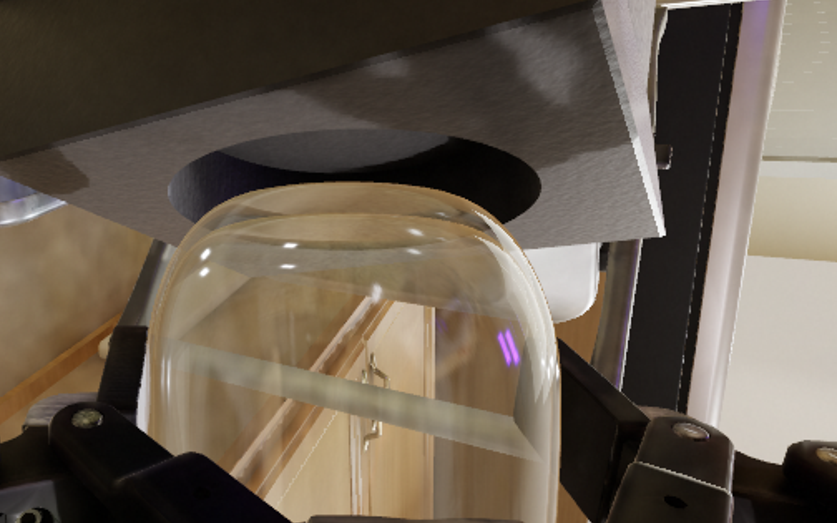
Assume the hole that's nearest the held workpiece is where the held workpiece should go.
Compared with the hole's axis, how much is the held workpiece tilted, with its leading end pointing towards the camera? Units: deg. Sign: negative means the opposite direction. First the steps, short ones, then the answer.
If it were straight, the held workpiece would be seen about 71° from end-on
It's seen about 80° from end-on
Its tail end leans 80 - 71 = 9° further from the camera, so its leading end points nearer to the camera
Answer: 9
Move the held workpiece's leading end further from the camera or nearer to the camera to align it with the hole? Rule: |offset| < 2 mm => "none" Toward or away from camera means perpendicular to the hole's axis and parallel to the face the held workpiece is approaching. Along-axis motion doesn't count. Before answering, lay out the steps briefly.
Leading end at (342, 202), hole at (345, 203)
Gap along the axis ≈ 4.2 mm
Pushed straight in, it lands at (342, 184)
Its miss has a component of 19.4 px nearer to the camera
Scale that way ≈ 1.46 px/mm
Offset = 19.4 / 1.46 = 13.3 mm
Answer: further
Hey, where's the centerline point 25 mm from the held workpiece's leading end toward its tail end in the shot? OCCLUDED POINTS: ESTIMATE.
(342, 316)
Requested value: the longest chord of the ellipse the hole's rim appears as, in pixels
372
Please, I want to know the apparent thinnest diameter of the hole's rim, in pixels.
121
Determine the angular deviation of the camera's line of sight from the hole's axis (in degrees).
71
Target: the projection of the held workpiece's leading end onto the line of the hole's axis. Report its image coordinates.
(345, 220)
